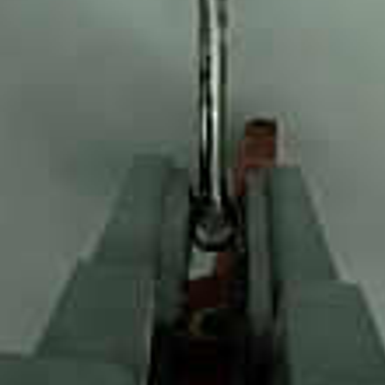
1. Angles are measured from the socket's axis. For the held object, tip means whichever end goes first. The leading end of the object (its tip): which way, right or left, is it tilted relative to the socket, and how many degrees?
Left, 9°
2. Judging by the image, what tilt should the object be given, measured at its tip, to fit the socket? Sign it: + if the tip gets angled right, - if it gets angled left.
9°
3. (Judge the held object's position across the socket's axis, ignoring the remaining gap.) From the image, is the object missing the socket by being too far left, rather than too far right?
Yes
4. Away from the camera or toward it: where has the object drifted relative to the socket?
Away from it
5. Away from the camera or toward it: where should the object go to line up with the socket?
Toward it
